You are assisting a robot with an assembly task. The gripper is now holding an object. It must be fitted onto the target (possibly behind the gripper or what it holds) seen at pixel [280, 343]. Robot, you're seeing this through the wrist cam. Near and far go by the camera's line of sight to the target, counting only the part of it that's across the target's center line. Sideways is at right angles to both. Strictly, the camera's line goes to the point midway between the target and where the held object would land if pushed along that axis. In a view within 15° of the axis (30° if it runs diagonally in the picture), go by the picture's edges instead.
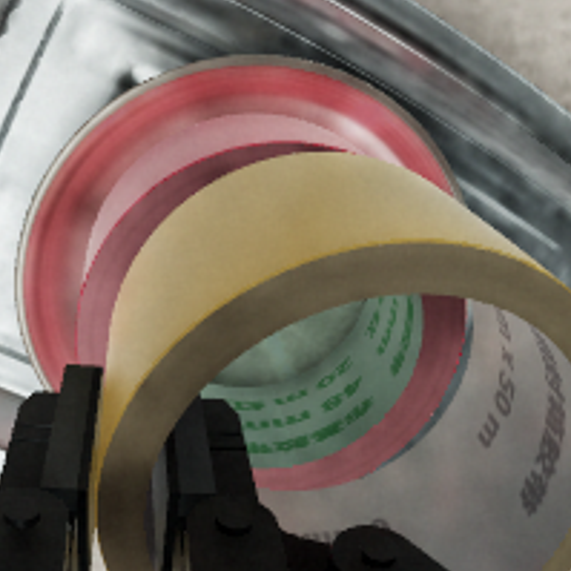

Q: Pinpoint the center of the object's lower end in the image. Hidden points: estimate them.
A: (315, 354)
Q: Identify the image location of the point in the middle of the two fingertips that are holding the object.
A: (128, 433)
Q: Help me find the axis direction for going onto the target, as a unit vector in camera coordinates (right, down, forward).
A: [-0.06, -0.46, 0.89]
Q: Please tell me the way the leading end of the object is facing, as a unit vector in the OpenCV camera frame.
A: [-0.04, -0.47, 0.88]
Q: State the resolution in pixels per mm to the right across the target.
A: 4.0
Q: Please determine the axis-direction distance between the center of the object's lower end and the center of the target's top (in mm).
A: 20.4 mm
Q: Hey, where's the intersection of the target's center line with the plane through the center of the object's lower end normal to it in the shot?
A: (296, 382)
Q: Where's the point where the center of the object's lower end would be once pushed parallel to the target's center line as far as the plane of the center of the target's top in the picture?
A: (296, 318)
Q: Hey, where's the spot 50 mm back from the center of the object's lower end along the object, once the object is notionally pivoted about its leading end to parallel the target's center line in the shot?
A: (379, 486)
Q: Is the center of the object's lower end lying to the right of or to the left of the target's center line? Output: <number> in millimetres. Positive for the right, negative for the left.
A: 6.4
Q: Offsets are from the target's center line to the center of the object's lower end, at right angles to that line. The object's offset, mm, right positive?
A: 6.4 mm
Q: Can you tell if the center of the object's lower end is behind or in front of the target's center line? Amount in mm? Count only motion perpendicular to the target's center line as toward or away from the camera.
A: in front, 4.5 mm
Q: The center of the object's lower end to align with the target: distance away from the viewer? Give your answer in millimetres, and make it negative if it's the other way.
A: 4.5
